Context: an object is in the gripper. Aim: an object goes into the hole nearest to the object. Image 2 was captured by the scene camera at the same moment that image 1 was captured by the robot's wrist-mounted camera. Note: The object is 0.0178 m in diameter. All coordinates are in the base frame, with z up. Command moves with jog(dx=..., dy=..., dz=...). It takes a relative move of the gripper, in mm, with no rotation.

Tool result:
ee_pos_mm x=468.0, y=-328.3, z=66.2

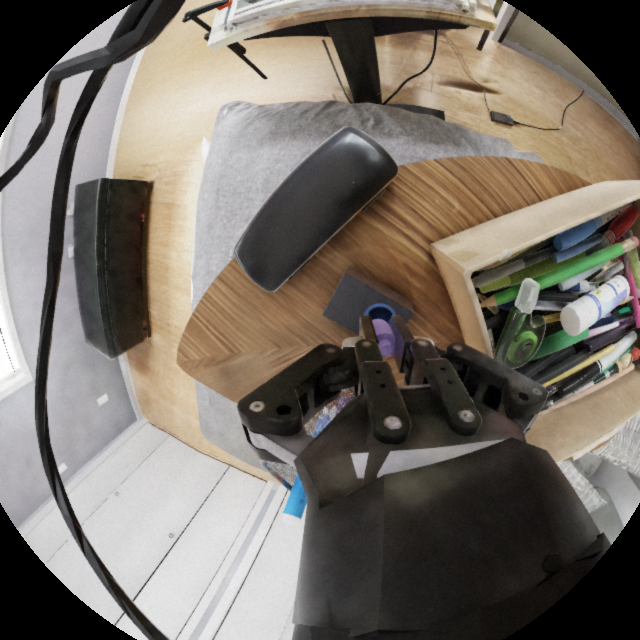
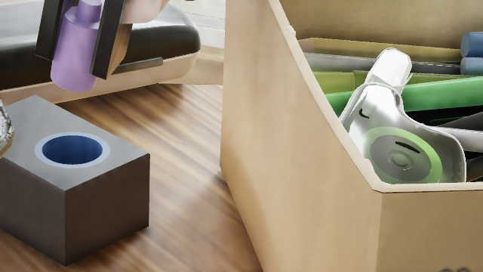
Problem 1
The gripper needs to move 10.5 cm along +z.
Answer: jog(dx=0.0, dy=0.0, dz=105.0)
